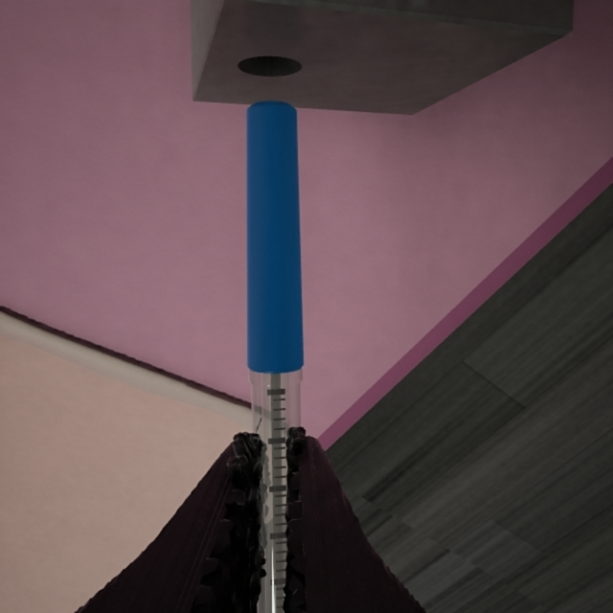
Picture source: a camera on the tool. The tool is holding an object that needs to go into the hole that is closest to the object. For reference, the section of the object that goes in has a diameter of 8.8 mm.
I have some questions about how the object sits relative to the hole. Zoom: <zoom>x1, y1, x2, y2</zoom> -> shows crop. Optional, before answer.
<zoom>40, 10, 370, 340</zoom>
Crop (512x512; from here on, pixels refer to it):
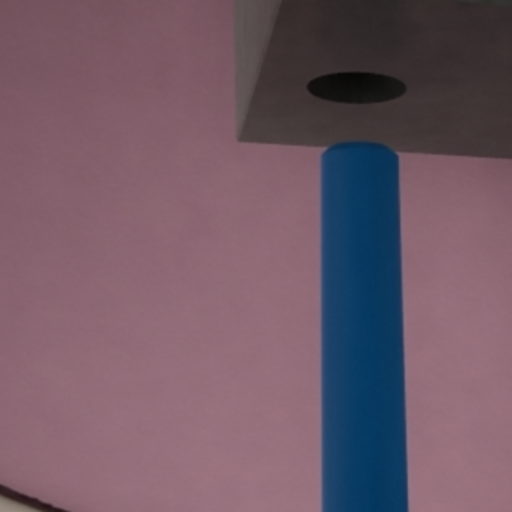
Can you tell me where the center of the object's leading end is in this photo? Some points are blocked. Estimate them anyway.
[359, 148]
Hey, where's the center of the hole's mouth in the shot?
[356, 88]
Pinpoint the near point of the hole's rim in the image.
[356, 72]
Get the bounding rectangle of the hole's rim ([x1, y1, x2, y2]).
[306, 72, 406, 103]
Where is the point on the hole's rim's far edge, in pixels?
[357, 103]
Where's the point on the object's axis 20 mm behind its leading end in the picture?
[362, 351]
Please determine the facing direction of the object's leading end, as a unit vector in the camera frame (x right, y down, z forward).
[-0.01, -0.99, -0.11]
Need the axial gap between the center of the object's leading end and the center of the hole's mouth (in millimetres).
5.3 mm
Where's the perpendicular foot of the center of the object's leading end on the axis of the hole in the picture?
[357, 144]
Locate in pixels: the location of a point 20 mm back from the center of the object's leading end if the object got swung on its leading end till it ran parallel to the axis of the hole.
[361, 351]
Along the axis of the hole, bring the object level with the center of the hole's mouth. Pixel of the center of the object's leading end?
[358, 93]
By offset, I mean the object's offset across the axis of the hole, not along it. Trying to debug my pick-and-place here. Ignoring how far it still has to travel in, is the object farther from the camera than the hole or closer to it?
Farther
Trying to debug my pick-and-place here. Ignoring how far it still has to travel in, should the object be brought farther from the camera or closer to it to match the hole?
Closer
